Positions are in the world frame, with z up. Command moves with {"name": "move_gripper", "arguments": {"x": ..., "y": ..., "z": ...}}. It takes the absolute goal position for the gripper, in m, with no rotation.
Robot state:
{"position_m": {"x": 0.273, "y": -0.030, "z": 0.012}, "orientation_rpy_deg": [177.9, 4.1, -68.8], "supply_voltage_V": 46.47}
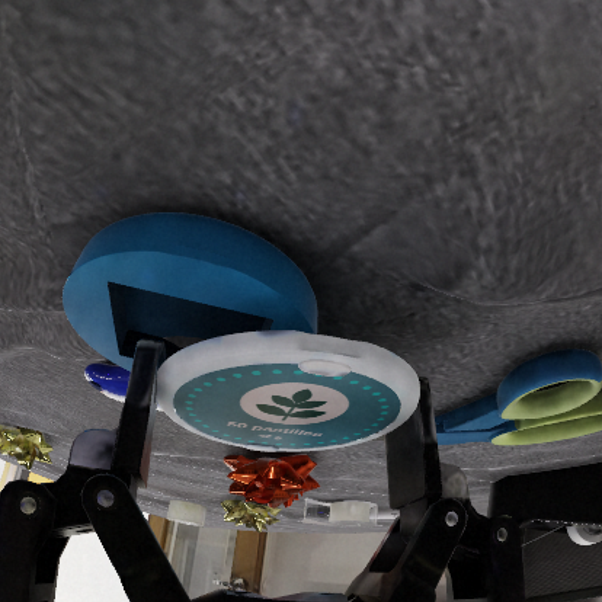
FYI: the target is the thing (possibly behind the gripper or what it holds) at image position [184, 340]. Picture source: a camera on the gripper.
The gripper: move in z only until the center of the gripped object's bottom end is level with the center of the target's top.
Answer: {"name": "move_gripper", "arguments": {"x": 0.273, "y": -0.030, "z": 0.001}}
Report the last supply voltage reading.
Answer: 46.47 V
